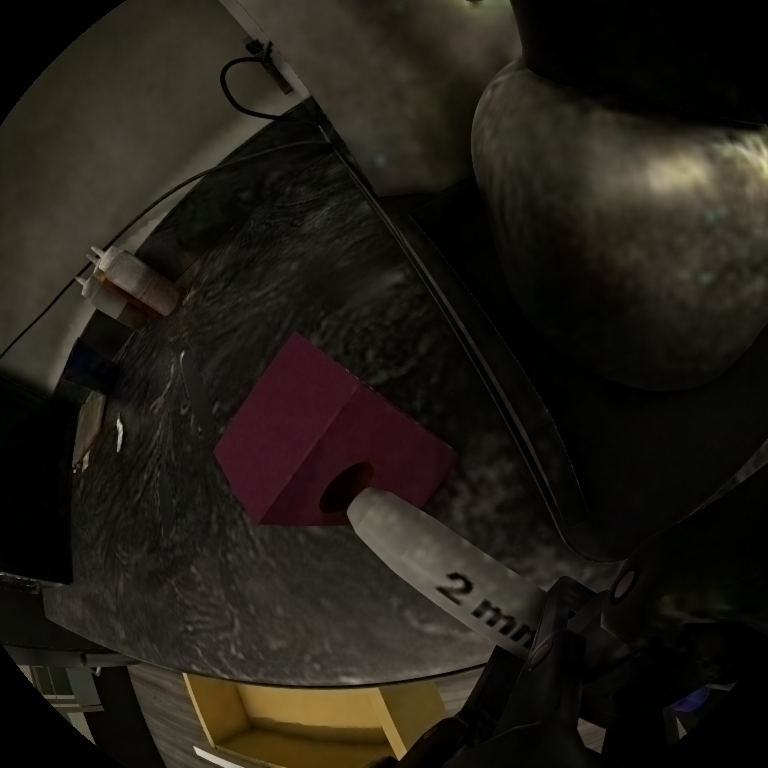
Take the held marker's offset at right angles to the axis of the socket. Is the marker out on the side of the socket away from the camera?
No

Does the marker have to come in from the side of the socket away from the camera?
No

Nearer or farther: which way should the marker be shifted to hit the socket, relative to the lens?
Farther

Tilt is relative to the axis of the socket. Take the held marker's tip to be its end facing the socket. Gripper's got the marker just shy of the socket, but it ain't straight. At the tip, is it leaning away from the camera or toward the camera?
Toward

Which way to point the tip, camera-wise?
Away from the camera.

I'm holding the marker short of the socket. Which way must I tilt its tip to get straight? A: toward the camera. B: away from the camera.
B

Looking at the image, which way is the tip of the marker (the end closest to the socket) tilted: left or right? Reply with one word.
left

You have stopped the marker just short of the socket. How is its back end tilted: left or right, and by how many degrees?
Right, 6°

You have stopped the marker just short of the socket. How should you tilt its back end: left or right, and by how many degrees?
Left, 6°
